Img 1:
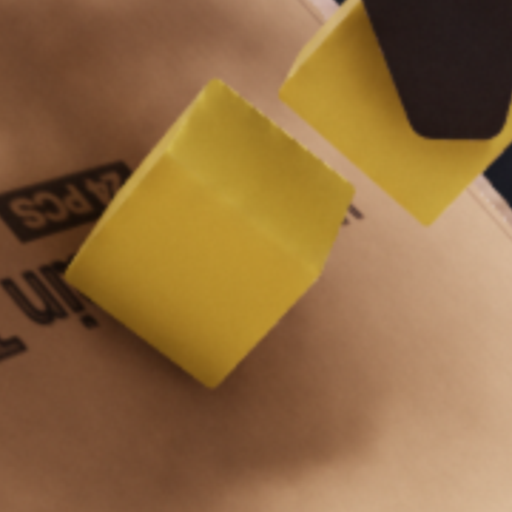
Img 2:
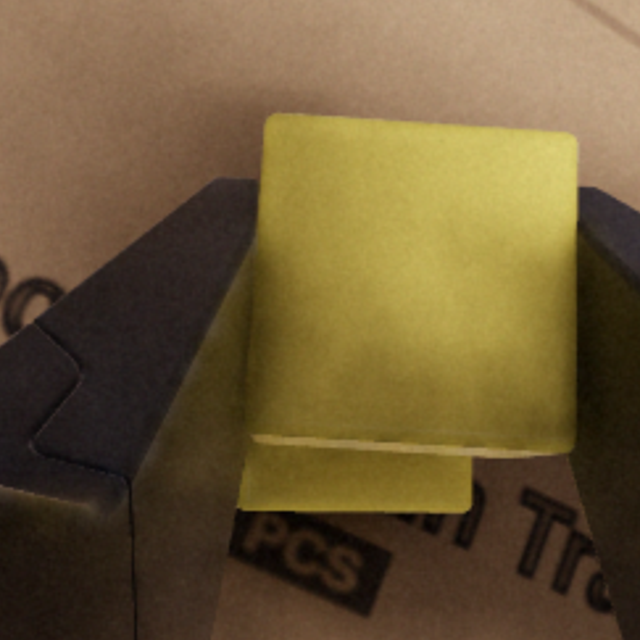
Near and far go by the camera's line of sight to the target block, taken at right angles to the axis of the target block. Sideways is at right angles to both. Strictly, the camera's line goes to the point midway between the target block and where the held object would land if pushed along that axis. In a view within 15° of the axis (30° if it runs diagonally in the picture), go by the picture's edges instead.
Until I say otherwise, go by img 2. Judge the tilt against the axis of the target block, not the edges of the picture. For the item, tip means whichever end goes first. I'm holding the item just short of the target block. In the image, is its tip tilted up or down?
Down
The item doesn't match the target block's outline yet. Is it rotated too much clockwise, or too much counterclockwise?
It's rotated too much clockwise.
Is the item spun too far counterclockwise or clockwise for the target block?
Clockwise
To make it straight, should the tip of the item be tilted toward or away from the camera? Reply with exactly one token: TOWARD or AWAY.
TOWARD
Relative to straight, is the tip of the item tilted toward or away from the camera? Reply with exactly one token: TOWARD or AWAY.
AWAY
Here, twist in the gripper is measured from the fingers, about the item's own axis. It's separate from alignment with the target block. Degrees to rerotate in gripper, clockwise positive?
-2°
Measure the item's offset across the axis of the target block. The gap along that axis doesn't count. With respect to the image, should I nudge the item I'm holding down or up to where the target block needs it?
down
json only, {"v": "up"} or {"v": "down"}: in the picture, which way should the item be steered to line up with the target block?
{"v": "down"}
